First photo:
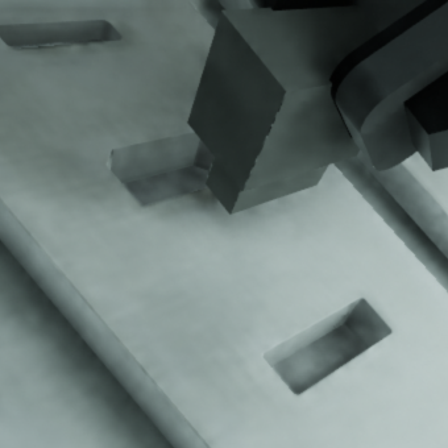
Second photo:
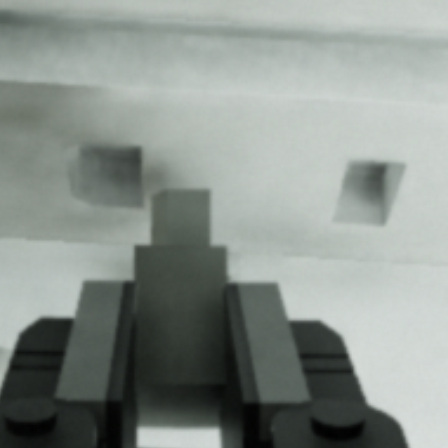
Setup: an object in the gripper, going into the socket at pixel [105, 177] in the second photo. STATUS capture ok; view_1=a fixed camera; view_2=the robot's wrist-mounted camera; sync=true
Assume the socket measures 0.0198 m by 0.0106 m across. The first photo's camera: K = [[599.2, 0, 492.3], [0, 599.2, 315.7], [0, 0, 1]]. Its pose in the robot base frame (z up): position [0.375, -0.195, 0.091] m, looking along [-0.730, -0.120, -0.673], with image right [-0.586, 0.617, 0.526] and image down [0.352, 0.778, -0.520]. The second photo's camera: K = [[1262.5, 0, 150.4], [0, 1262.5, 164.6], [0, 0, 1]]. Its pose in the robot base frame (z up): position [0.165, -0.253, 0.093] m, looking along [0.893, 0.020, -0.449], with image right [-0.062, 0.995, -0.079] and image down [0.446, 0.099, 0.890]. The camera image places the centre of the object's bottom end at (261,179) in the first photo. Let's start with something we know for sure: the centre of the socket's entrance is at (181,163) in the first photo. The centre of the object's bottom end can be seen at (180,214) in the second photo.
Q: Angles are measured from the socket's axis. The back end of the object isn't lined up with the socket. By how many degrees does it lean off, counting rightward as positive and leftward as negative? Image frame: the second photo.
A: +3.6°
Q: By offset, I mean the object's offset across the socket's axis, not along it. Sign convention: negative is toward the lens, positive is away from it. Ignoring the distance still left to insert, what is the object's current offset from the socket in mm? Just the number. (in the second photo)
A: -4.9
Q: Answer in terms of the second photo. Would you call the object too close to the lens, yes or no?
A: Yes
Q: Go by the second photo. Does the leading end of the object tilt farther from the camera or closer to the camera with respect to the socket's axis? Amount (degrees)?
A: Closer, 0.5°
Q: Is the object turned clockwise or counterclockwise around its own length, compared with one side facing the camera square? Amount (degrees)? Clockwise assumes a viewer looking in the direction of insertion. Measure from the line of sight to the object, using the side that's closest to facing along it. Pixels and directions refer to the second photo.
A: Clockwise, 0.2°
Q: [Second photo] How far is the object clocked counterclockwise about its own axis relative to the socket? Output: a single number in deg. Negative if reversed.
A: -0.5
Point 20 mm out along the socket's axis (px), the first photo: (207,60)
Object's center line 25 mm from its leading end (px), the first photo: (320,53)
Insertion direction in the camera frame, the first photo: [-0.53, 0.52, 0.67]
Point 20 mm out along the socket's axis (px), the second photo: (91,310)
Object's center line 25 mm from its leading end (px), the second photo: (179,394)
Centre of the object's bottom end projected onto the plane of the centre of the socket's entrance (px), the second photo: (184,169)
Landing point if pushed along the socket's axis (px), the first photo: (249,208)
